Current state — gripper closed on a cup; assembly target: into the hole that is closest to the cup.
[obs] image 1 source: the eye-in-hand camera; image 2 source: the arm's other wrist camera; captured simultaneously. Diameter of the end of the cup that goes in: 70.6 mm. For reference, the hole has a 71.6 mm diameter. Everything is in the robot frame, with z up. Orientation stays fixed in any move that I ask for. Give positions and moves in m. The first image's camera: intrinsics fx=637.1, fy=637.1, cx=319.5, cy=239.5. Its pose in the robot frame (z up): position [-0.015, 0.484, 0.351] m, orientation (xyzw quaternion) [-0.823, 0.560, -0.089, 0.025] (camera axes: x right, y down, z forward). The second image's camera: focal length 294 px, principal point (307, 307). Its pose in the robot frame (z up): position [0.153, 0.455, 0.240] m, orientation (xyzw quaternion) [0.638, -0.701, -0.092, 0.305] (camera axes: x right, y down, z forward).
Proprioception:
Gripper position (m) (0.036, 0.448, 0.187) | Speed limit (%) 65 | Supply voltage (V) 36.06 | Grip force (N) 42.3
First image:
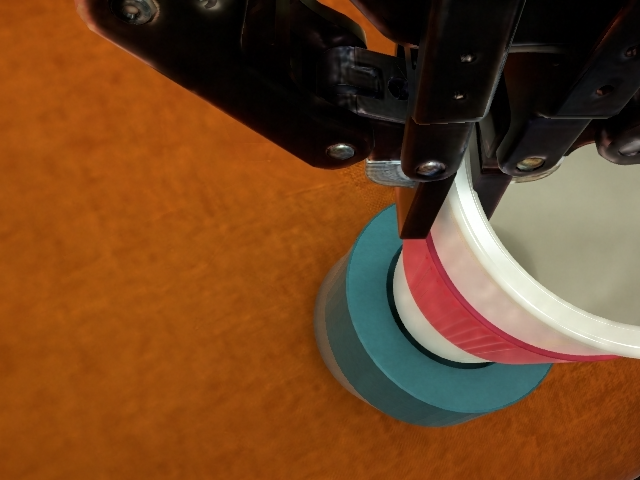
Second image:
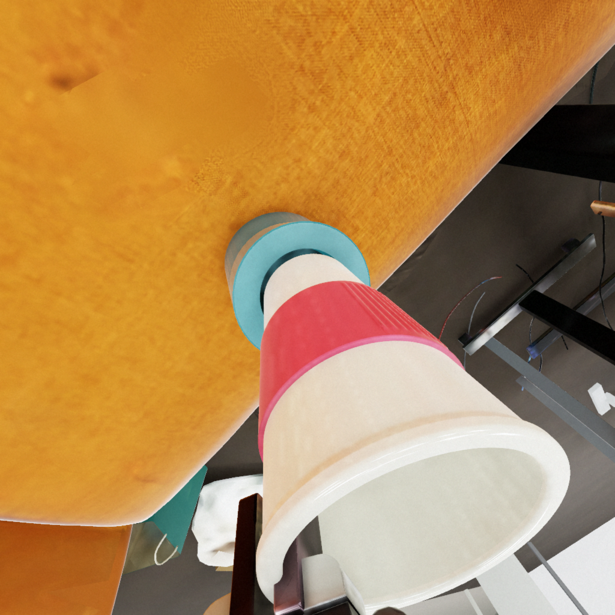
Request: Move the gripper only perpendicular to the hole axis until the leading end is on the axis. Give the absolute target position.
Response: (0.036, 0.448, 0.187)
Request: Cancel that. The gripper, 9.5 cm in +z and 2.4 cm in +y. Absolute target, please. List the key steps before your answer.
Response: Now at (0.036, 0.448, 0.187)
Move by (0.000, 0.024, 0.095)
x: 0.036 + 0.000 = 0.036
y: 0.448 + 0.024 = 0.472
z: 0.187 + 0.095 = 0.282
Answer: (0.036, 0.472, 0.282)
